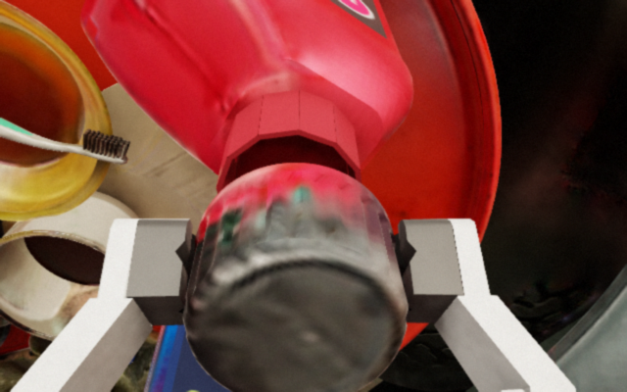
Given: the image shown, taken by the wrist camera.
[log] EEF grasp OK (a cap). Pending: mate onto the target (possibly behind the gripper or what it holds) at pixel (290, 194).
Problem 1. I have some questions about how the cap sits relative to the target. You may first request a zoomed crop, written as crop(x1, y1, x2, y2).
crop(170, 22, 540, 392)
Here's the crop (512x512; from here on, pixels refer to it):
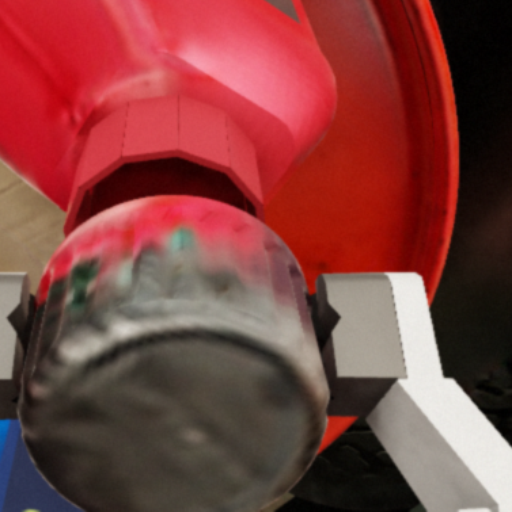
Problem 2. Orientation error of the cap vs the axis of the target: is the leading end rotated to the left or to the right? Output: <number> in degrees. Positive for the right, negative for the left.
-1
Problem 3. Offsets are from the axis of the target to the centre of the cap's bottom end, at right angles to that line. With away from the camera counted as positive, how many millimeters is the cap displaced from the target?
-1 mm
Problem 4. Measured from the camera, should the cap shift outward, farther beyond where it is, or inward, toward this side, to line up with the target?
Outward
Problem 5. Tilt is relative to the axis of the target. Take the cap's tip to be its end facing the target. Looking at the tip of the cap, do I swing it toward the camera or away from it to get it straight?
Toward
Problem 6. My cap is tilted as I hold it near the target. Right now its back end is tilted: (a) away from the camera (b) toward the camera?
b
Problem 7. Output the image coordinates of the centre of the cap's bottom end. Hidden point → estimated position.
(173, 318)
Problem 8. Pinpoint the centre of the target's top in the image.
(166, 239)
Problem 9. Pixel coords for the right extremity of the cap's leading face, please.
(308, 319)
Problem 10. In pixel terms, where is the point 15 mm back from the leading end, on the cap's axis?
(174, 377)
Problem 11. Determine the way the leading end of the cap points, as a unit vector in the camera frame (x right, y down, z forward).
[-0.04, -0.48, 0.88]
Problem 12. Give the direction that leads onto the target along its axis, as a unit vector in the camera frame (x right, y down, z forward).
[-0.02, -0.59, 0.81]
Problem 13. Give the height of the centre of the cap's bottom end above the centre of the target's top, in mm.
23
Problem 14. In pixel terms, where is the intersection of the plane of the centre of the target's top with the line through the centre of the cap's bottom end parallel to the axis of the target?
(174, 236)
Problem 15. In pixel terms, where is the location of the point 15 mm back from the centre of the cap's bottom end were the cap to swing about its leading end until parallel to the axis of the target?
(172, 386)
